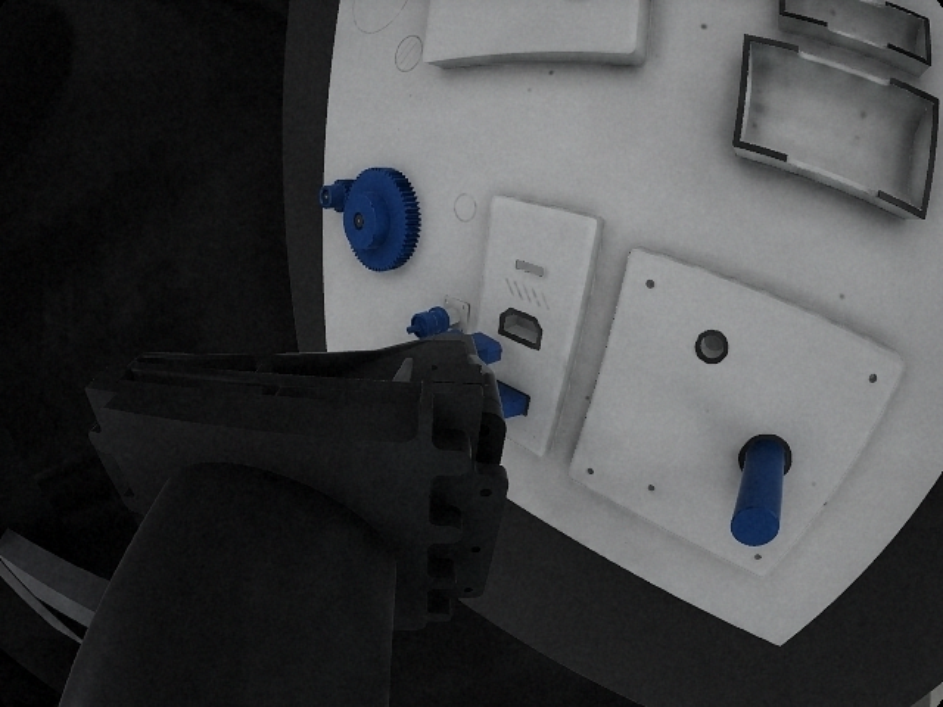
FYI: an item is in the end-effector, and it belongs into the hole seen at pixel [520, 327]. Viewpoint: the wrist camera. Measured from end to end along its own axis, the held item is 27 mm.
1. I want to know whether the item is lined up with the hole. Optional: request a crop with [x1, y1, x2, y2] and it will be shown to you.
[450, 240, 600, 390]
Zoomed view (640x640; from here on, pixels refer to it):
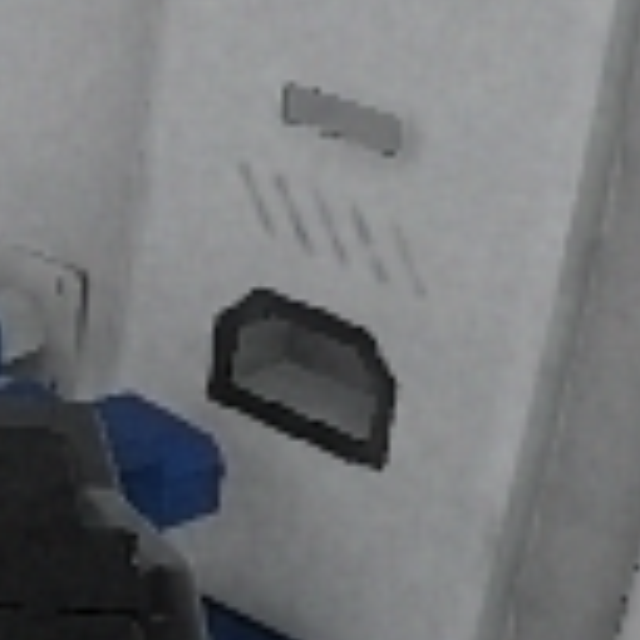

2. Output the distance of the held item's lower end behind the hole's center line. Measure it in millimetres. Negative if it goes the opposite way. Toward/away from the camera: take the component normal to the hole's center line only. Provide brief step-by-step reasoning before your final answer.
Leading end at (167,446), hole at (301,372)
Gap along the axis ≈ 12.9 mm
Pushed straight in, it lands at (240,413)
Its miss has a component of 72.9 px away from the viewer
Scale that way ≈ 7.33 px/mm
Offset = 72.9 / 7.33 = 9.9 mm
Final answer: 9.9

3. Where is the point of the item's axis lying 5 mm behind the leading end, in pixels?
(130,457)

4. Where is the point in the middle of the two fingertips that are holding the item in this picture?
(24,478)

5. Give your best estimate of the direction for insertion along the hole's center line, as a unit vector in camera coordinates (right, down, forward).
[0.64, -0.29, 0.71]

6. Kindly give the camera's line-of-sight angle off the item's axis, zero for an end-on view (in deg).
50 degrees

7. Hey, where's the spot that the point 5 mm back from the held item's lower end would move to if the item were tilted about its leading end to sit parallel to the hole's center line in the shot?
(137,460)
